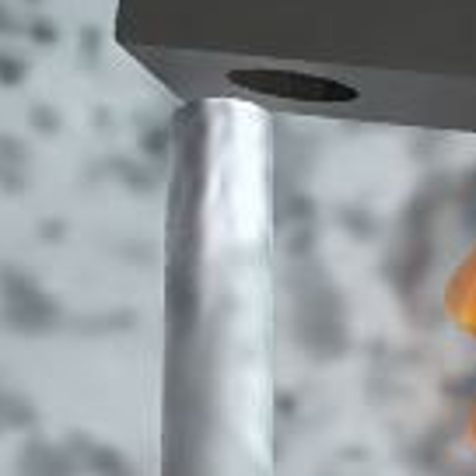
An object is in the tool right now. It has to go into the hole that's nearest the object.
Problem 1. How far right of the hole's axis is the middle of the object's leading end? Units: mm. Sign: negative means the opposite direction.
-5
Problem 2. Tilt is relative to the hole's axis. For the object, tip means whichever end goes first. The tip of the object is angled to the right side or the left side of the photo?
It is angled to the left side.
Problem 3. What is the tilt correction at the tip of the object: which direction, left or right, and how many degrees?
Right, 7°
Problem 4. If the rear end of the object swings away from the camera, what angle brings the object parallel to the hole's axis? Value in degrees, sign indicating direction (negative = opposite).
17
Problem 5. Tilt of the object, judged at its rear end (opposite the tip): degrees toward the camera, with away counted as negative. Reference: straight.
17°
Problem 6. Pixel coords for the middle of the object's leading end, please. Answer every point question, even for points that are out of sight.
(220, 121)
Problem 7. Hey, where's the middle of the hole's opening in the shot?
(292, 86)
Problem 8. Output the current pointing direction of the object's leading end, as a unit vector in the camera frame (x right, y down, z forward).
[-0.01, -0.95, 0.30]
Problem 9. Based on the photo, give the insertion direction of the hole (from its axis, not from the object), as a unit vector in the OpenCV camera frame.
[0.14, -0.99, 0.03]
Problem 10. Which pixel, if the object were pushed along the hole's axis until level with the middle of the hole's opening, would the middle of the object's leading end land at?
(227, 77)
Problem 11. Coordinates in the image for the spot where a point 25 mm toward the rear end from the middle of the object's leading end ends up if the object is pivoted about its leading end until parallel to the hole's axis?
(174, 447)
